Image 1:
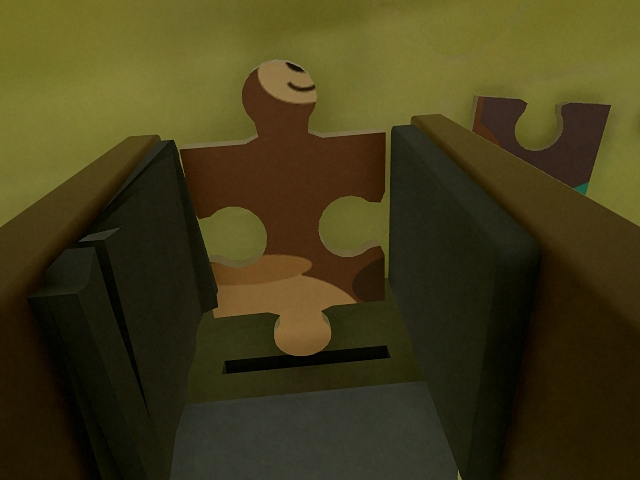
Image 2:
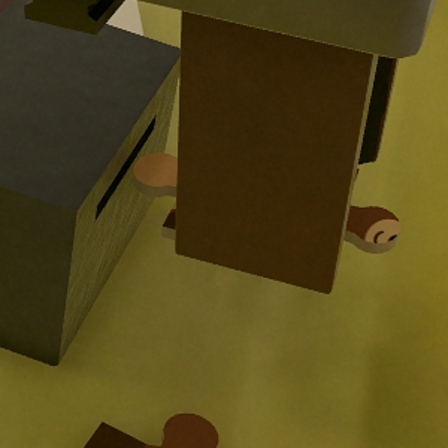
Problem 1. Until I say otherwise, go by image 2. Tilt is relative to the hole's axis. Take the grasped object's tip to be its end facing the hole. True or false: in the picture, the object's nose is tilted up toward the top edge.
False
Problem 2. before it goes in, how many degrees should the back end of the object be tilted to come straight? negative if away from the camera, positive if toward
-4.1°
